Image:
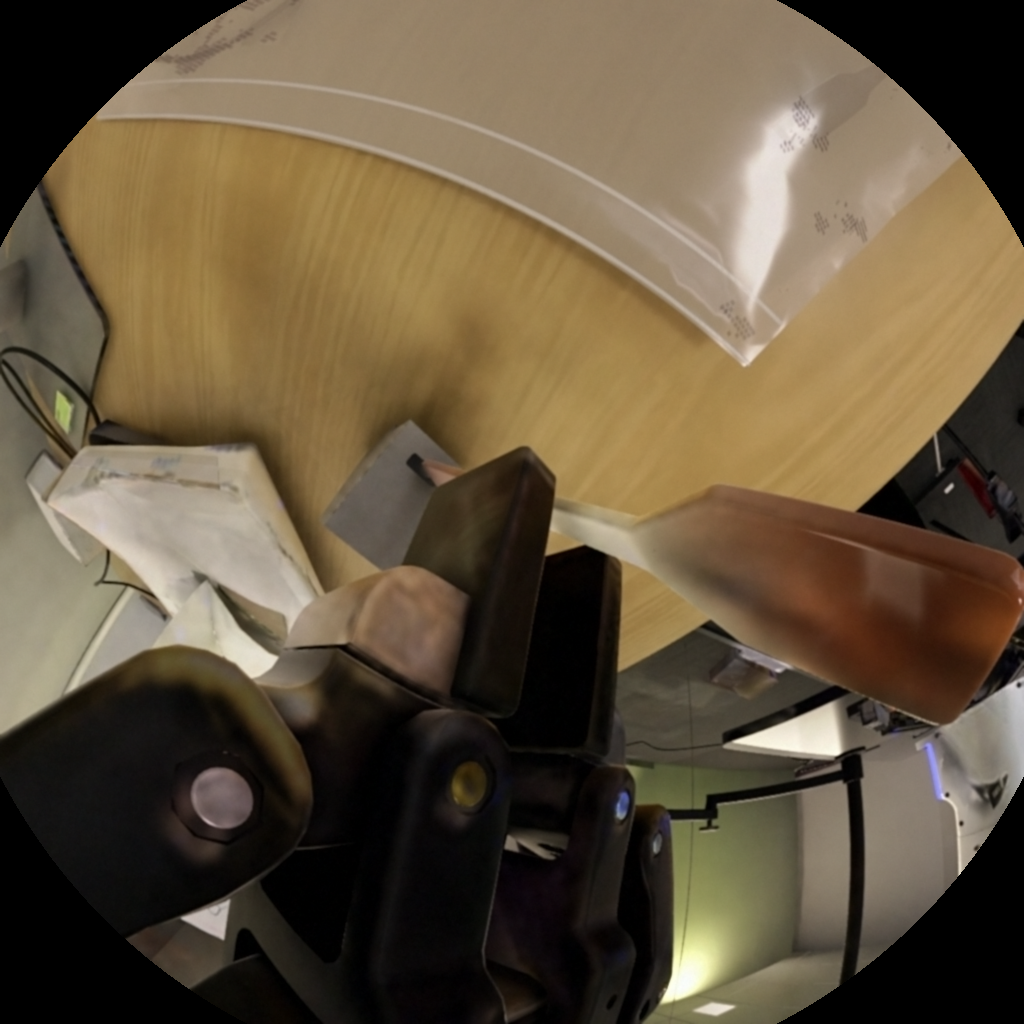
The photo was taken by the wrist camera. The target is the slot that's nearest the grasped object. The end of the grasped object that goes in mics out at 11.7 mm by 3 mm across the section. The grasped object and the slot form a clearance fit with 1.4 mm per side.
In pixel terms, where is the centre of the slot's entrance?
(423, 470)
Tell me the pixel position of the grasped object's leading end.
(432, 473)
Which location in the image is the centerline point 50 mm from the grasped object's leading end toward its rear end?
(486, 490)
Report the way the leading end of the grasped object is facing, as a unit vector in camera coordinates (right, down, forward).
[-0.45, -0.18, 0.88]
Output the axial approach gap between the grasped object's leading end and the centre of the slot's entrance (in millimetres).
3.5 mm
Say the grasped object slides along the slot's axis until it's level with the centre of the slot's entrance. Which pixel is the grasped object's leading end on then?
(429, 473)
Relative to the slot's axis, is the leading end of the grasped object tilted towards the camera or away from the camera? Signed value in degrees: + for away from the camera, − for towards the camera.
5
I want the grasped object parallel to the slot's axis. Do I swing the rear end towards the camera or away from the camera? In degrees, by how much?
Away, 5 degrees
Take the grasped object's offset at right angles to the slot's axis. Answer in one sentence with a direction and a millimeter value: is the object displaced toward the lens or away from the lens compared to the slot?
It is displaced 1.9 mm away from the lens.
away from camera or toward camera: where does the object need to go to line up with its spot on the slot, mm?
toward camera, 1.9 mm
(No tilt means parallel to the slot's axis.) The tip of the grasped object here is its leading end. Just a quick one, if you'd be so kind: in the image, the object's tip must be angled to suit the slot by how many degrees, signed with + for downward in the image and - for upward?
+7°
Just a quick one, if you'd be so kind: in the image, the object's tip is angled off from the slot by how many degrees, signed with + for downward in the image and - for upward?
-7°
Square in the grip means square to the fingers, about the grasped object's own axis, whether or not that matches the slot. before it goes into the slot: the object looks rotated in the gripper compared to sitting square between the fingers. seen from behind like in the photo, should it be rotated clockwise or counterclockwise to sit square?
counterclockwise
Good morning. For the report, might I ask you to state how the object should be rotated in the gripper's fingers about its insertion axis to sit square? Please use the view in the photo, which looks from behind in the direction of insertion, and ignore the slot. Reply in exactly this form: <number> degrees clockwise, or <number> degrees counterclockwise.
10 degrees counterclockwise
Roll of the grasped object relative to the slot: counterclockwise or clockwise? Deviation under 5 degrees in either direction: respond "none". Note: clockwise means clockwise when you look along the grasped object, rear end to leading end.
Clockwise
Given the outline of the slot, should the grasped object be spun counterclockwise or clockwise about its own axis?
Counterclockwise
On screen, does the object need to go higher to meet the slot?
Yes
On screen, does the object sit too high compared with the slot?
No
